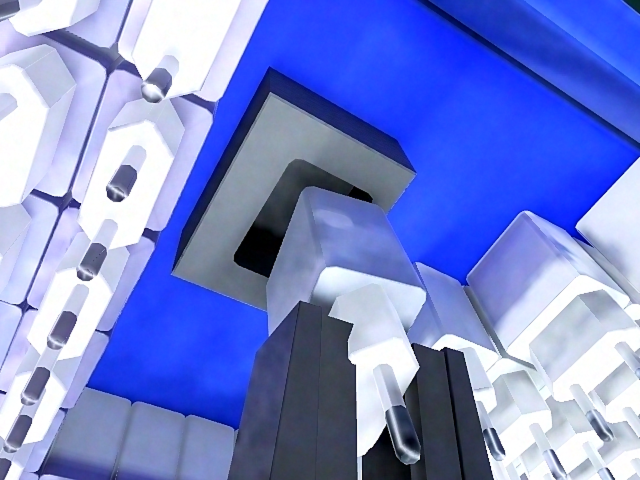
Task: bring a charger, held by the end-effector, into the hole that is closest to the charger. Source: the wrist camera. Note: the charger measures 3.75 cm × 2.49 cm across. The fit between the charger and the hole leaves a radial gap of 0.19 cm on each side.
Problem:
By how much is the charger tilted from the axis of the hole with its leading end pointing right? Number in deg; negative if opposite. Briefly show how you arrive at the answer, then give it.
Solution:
Leading end at (322, 250)
50 mm back along its center line: (352, 369)
If it were straight, that would be at (345, 379)
The difference has a component of 8.4 px right
At about 4.73 px/mm, that's 8.4 / 4.73 = 1.8 mm
Its rear end leans asin(1.8 / 50) = 2° that way, so its leading end points left
Answer: -2
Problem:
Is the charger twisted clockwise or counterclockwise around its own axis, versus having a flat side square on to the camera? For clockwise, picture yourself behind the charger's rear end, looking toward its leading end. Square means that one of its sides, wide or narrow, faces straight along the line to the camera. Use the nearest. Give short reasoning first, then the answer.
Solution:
Across its leading end, its midline runs from (282, 240) to (360, 260)
Square to the camera, that would run from (281, 260) to (363, 240)
So it's rolled about 33° clockwise
Answer: clockwise
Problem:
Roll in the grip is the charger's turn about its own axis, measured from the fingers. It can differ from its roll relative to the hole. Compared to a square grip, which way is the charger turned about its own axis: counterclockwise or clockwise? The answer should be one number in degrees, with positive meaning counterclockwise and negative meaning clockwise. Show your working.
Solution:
Across its leading end, its midline runs from (282, 240) to (360, 260)
Square in the fingers, that would run from (284, 236) to (359, 263)
So it's rolled about 6° counterclockwise
Answer: +6
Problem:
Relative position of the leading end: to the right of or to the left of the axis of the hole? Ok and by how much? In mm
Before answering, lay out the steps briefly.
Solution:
Leading end at (322, 250), hole at (301, 230)
Gap along the axis ≈ 9.8 mm
Pushed straight in, it lands at (319, 233)
Its miss has a component of 17.4 px right
Scale that way ≈ 3.23 px/mm
Offset = 17.4 / 3.23 = 5.4 mm
Answer: 5.4 mm right
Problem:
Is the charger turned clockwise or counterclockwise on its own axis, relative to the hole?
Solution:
counterclockwise
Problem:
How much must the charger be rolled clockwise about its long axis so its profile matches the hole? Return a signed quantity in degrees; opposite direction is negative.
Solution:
+11
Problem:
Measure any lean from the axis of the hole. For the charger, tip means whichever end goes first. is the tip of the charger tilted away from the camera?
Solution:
yes
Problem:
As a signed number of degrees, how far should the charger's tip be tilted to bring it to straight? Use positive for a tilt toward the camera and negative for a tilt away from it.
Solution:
+3°
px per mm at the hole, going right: 3.2
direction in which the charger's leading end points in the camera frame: [-0.12, -0.48, 0.87]
